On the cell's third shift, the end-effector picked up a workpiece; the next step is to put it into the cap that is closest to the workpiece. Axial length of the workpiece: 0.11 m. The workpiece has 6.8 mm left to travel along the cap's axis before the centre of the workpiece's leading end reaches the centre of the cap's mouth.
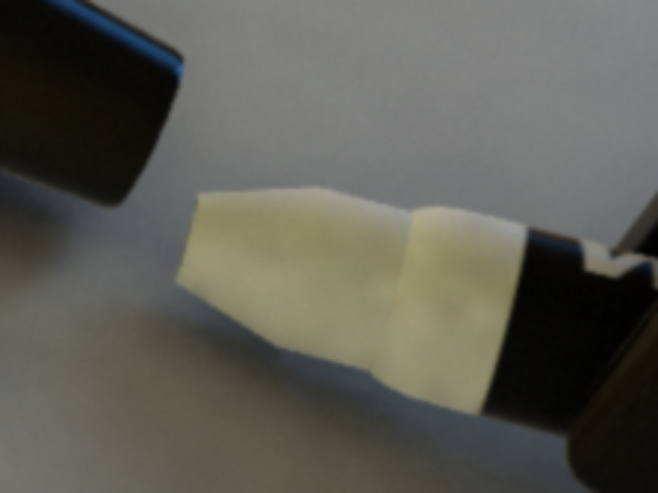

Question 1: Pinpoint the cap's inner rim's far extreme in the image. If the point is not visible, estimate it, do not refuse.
(132, 125)

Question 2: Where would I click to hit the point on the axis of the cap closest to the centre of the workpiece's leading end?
(213, 161)

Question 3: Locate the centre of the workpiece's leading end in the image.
(187, 237)

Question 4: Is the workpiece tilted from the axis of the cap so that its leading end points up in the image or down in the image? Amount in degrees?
9° down

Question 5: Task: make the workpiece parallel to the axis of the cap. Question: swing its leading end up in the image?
Yes

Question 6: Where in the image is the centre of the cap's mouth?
(144, 130)

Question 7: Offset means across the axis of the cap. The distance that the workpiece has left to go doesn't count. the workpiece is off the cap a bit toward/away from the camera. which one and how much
toward, 4 mm

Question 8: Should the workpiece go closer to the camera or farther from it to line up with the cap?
Farther

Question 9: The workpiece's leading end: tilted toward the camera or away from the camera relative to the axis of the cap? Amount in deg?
8° away

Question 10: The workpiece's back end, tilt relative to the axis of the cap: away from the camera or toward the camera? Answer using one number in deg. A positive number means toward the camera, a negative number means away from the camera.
+8

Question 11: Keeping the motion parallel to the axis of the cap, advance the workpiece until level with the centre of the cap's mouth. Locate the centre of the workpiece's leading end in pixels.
(117, 206)

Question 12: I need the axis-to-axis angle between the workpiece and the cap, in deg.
12
